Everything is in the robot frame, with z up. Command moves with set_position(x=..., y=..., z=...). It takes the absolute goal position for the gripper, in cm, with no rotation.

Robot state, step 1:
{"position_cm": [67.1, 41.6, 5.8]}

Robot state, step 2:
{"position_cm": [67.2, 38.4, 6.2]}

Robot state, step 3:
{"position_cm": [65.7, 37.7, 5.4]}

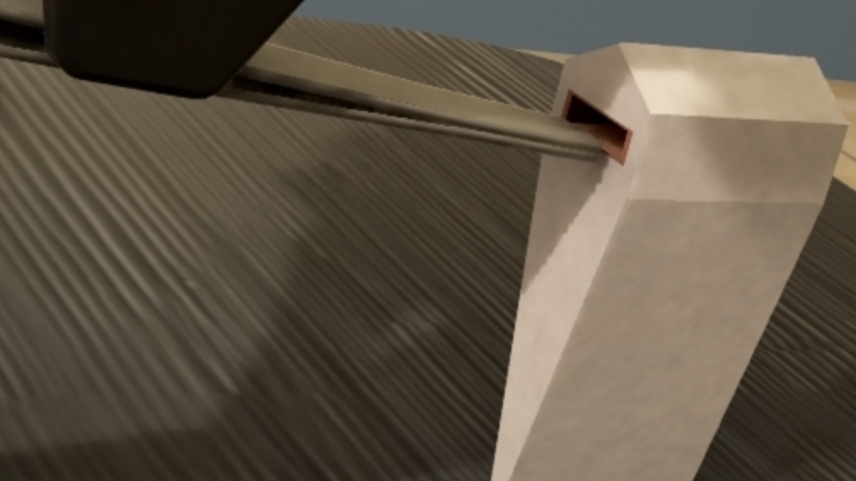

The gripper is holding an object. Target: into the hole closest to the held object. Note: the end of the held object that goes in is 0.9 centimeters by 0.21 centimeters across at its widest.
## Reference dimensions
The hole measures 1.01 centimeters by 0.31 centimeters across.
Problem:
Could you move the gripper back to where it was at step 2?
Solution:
set_position(x=67.2, y=38.4, z=6.2)
